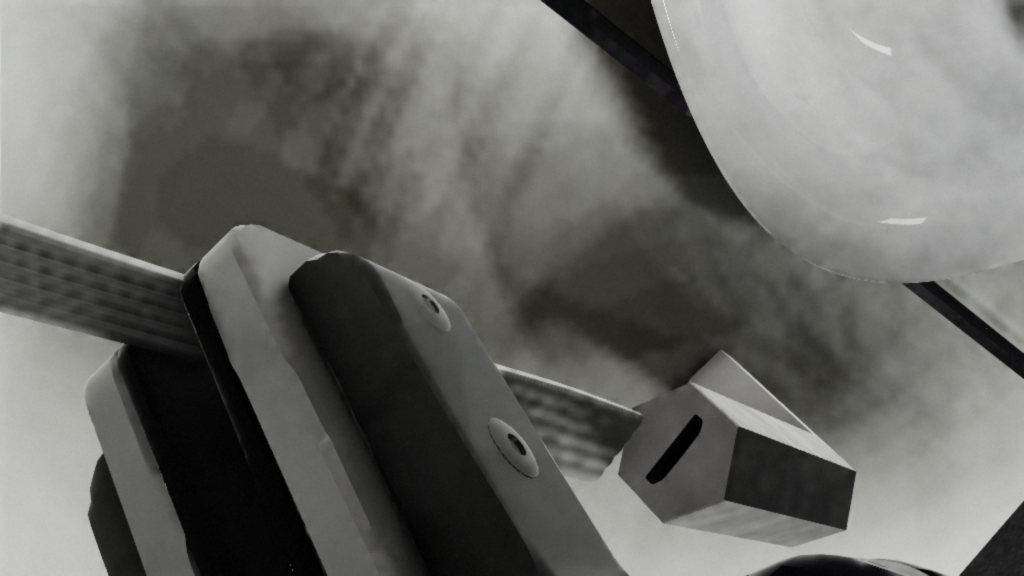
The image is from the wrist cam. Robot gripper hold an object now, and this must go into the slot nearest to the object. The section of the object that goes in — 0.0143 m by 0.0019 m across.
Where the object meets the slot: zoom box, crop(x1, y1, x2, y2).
crop(350, 146, 780, 576)
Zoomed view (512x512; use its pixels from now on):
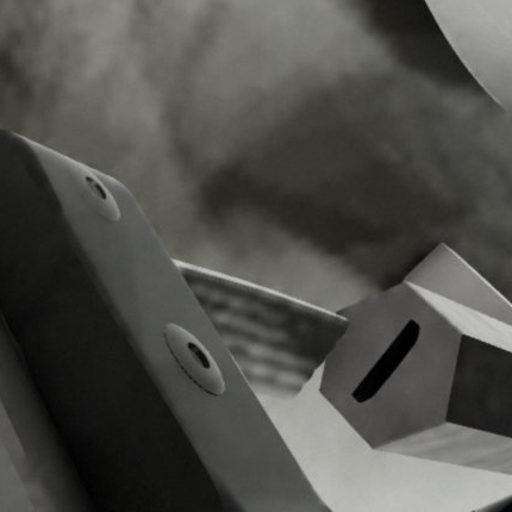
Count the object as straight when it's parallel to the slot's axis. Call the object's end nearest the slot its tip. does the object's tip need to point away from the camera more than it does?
no
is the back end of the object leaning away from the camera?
no
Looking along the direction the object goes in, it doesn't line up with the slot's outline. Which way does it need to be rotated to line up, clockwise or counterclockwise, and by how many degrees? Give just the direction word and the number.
clockwise 3
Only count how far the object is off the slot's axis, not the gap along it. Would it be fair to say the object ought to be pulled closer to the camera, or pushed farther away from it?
pushed
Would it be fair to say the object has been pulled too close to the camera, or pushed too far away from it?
pulled
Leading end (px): (319, 360)
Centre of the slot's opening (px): (387, 363)
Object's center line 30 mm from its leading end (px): (223, 330)
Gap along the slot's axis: 21 mm
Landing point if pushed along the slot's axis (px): (392, 381)
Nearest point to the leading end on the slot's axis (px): (315, 341)
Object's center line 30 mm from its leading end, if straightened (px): (189, 323)
